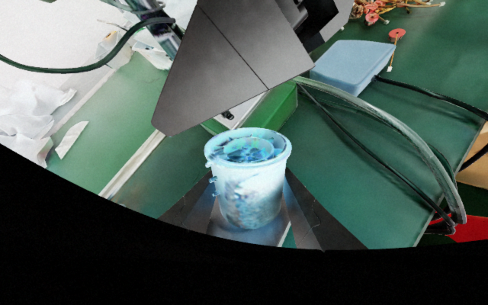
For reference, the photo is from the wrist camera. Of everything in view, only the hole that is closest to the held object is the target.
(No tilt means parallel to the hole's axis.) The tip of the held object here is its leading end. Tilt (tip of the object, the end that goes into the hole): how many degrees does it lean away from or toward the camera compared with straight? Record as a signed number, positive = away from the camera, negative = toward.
-11°
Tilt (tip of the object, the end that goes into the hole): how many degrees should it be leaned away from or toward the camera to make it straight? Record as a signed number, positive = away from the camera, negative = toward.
11°
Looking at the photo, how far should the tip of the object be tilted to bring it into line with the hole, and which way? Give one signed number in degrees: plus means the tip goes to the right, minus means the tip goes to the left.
-2°
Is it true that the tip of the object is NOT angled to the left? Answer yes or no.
yes
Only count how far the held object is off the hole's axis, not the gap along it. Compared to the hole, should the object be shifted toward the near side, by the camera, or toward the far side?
Toward the far side, 4.8 mm.
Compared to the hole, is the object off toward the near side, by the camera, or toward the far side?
Toward the near side, 4.8 mm.
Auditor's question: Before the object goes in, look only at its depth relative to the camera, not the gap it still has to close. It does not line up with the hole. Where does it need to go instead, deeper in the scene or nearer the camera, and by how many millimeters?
Deeper in the scene, 4.8 mm
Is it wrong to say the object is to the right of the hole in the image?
No
